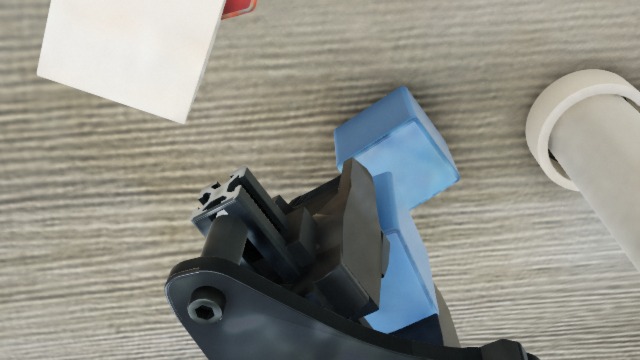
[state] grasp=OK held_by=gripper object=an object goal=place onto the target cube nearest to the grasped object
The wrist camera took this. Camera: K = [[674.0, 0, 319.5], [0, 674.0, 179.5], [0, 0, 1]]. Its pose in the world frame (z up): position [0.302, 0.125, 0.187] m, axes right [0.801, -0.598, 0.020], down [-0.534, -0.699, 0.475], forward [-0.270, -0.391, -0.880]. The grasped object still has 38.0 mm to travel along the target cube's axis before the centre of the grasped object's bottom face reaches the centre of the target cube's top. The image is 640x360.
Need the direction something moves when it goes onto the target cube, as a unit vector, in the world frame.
[0.00, 0.00, -1.00]
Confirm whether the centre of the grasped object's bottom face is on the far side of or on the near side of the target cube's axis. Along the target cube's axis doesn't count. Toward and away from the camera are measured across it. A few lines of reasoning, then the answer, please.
Leading end at [358, 229], target cube at [399, 173]
Gap along the axis ≈ 38.0 mm
Pushed straight on, it lands at [350, 166]
Its miss has a component of 17.1 px to the near side
Scale that way ≈ 2.73 px/mm
Offset = 17.1 / 2.73 = 6.3 mm
Answer: Near side
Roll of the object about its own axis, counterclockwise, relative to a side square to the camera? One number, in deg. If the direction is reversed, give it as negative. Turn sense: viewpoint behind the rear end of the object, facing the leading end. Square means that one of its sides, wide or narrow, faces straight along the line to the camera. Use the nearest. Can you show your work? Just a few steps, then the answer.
Across its leading end, its midline runs from [307, 246] to [411, 212]
Square to the camera, that would run from [303, 232] to [414, 227]
So it's rolled about 19° counterclockwise
Answer: 19
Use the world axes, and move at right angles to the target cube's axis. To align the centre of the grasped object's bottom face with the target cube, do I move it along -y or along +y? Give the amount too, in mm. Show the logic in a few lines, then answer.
Move right ≈ 15.0 mm, along [0.91, -0.42, 0.00]
Move to the far side ≈ 6.3 mm, along [-0.42, -0.91, 0.00]
y: 15.0 × -0.42 + 6.3 × -0.91 = -12.0 mm
Answer: 12.0 mm -y
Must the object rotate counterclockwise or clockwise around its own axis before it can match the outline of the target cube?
Counterclockwise
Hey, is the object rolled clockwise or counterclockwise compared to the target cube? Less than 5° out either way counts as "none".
Clockwise
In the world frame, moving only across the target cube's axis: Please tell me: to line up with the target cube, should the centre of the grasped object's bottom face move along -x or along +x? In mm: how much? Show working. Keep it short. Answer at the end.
Move right ≈ 15.0 mm, along [0.91, -0.42, 0.00]
Move to the far side ≈ 6.3 mm, along [-0.42, -0.91, 0.00]
x: 15.0 × 0.91 + 6.3 × -0.42 = 11.0 mm
Answer: 11.0 mm +x
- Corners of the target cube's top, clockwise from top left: [334, 167], [415, 114], [463, 180], [384, 228]
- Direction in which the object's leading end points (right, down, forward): [0.02, -0.51, 0.86]
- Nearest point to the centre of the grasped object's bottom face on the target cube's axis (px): [416, 238]
